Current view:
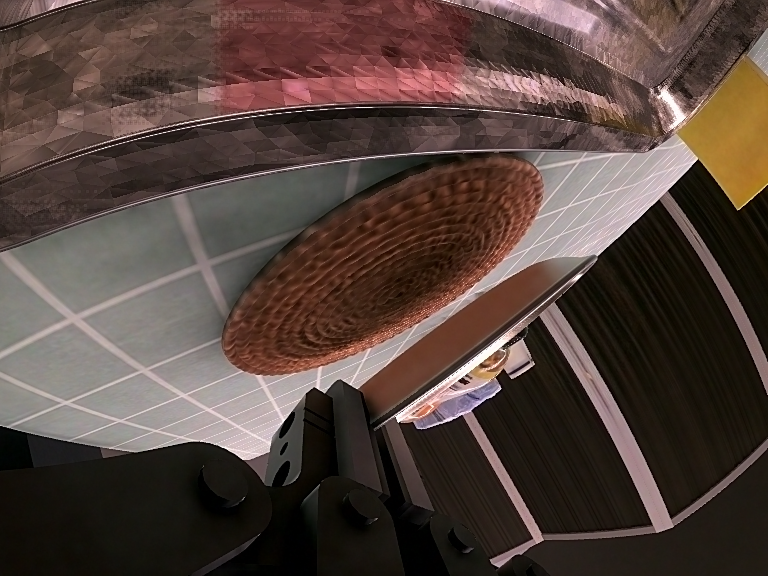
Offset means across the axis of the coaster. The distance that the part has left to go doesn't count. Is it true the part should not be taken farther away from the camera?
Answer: No

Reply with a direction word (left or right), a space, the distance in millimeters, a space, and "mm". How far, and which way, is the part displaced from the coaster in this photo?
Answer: left 1.9 mm

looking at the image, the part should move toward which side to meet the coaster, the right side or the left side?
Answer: the right side

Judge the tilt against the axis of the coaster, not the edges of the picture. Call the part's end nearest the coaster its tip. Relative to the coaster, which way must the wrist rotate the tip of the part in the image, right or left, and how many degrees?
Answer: Right, 7 degrees

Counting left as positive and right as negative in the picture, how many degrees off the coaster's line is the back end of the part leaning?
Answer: -7°

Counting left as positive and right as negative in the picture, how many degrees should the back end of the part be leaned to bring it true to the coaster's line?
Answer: 7°
